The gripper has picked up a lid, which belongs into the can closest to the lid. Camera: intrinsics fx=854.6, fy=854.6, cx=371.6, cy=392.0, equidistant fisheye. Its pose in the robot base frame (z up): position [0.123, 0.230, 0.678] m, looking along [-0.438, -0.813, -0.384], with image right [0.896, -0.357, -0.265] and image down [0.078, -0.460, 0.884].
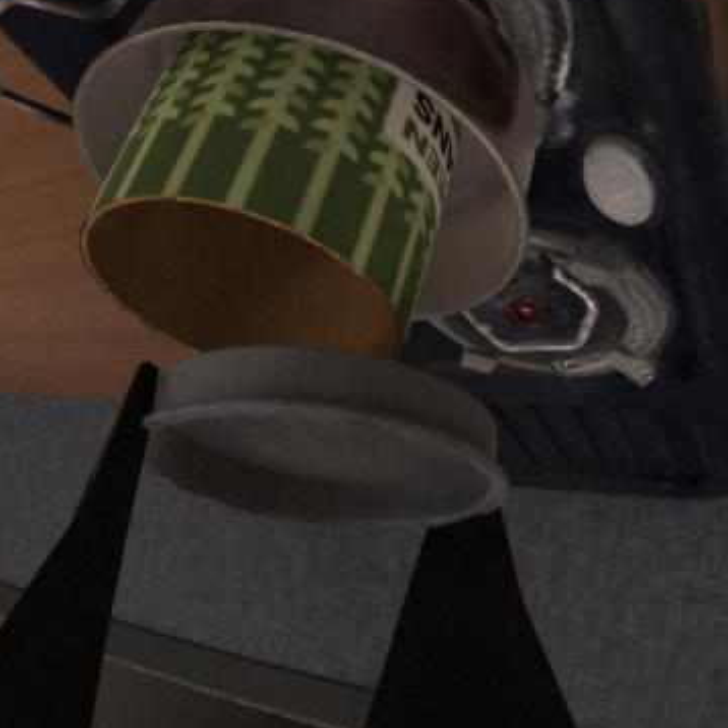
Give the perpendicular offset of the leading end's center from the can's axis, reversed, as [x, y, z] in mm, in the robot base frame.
[-19.7, 9.2, 0.0]
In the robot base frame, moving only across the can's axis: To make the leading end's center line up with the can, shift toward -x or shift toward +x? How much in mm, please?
20 mm -x
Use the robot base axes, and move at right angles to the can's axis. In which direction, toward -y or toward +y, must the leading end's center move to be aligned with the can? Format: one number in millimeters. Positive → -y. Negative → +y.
-9
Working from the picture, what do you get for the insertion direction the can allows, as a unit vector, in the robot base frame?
[0.00, 0.00, -1.00]
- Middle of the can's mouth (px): x=237, y=302
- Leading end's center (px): x=324, y=420
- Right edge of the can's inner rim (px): x=393, y=357
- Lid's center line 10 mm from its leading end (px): x=316, y=475
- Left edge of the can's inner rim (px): x=86, y=249
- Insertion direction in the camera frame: [0.27, -0.88, 0.38]
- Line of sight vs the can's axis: 65 degrees
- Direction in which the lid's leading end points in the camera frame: [0.11, -0.92, 0.38]
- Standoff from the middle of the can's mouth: 17 mm
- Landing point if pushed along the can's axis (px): x=352, y=332
